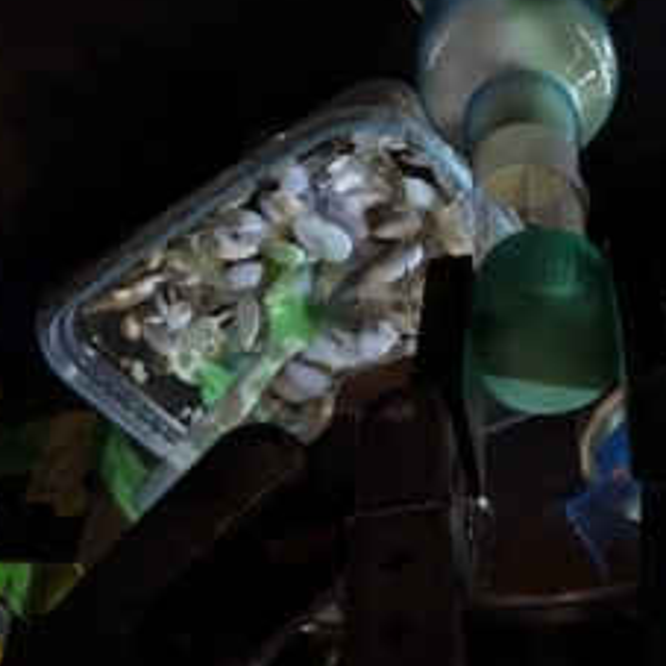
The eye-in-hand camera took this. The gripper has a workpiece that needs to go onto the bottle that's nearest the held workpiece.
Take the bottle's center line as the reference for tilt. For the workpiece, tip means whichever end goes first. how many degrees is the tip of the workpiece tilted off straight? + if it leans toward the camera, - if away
-11°
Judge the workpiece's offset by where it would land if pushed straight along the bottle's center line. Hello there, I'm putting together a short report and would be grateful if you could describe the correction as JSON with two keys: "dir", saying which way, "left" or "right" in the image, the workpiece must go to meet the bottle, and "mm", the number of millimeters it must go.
{"dir": "left", "mm": 2}
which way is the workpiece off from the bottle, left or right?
right
